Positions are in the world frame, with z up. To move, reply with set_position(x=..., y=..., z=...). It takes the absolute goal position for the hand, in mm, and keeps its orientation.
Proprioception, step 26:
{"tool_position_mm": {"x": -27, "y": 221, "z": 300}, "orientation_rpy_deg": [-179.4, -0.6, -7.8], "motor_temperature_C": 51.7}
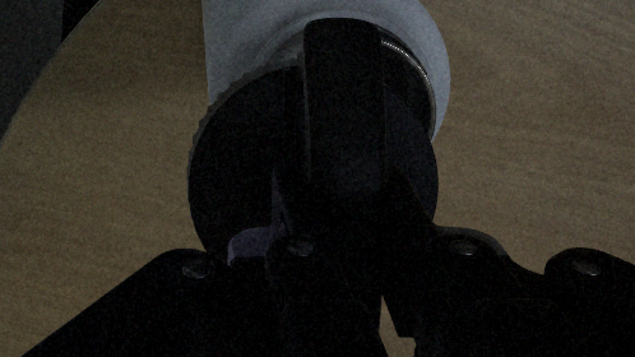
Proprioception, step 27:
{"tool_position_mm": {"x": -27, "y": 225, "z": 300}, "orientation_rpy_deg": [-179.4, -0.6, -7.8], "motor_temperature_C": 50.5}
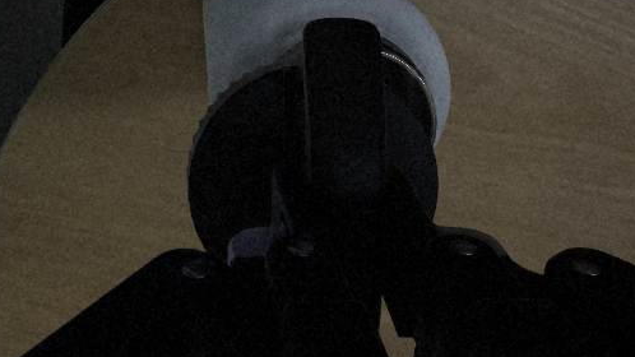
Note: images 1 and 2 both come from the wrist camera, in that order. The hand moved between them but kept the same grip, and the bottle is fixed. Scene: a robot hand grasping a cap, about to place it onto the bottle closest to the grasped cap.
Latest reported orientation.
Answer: [-179.4, -0.6, -7.8]
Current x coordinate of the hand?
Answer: -27 mm
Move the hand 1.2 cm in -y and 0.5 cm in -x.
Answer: set_position(x=-32, y=213, z=300)
